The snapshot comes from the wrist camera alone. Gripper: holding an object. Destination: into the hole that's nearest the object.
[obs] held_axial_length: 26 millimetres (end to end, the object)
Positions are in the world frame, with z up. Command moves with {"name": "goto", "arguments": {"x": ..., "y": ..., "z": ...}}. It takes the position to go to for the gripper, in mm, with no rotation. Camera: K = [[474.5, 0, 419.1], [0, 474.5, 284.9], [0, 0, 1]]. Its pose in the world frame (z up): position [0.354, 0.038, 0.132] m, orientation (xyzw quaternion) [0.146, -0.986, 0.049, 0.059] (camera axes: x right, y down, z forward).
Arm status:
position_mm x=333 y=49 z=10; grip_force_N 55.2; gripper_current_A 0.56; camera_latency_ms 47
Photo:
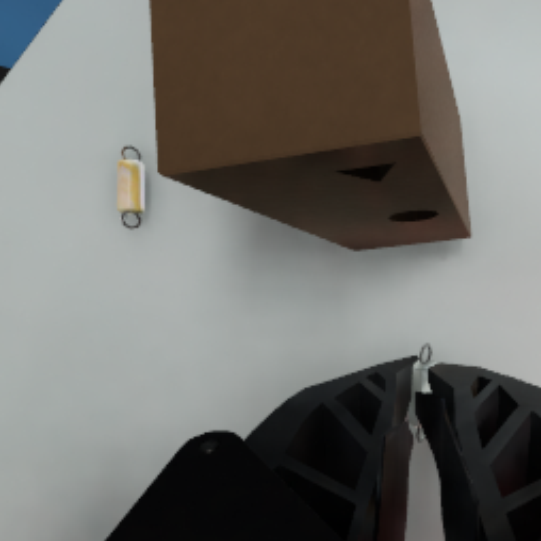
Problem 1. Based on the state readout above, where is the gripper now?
x=333 y=49 z=10
